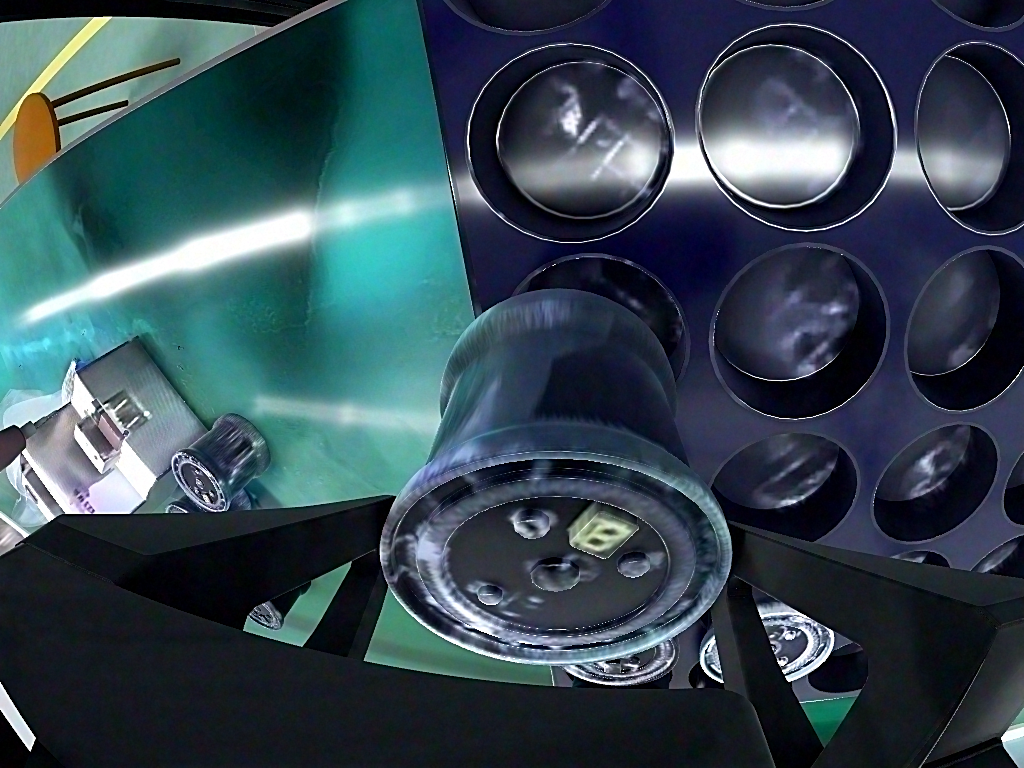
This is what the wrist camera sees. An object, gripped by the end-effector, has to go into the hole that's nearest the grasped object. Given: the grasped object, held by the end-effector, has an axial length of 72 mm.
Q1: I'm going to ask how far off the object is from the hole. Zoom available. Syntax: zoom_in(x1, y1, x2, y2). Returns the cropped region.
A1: zoom_in(260, 190, 770, 700)
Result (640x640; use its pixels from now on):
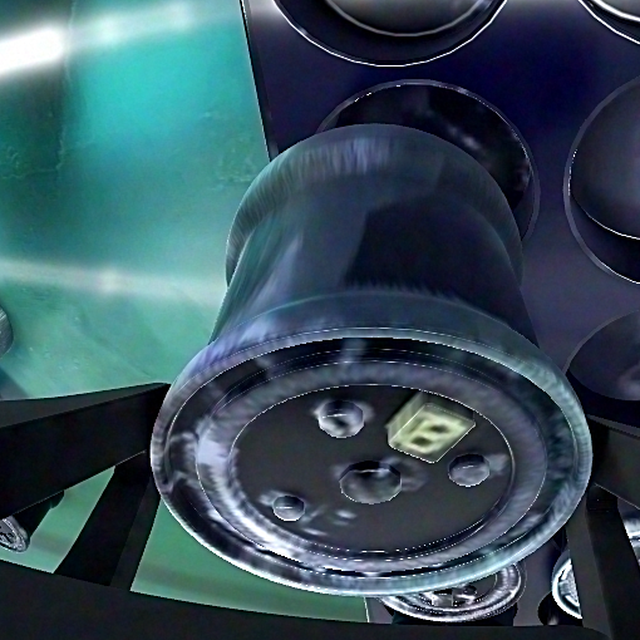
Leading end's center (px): (374, 255)
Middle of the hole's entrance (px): (418, 193)
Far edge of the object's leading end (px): (337, 358)
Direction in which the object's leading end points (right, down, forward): [0.08, -0.52, 0.85]
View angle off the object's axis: 32.5°
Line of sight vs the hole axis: 24.2°
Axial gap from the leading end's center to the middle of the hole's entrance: 49.9 mm
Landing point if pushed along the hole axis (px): (404, 180)

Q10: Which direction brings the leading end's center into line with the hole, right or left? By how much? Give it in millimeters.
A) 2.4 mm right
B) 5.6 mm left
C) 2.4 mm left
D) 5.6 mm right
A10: D

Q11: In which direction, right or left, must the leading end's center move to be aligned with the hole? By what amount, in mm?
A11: Right, 5.6 mm

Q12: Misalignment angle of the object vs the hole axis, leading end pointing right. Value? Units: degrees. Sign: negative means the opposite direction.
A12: -11.5

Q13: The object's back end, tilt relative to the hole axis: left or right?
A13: Right

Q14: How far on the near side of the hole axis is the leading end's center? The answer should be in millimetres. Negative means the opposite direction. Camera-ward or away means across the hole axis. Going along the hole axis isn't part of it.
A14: 2.6

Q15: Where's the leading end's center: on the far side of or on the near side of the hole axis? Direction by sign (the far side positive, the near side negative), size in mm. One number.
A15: -2.6

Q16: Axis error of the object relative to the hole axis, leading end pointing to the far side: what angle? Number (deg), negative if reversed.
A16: -0.3
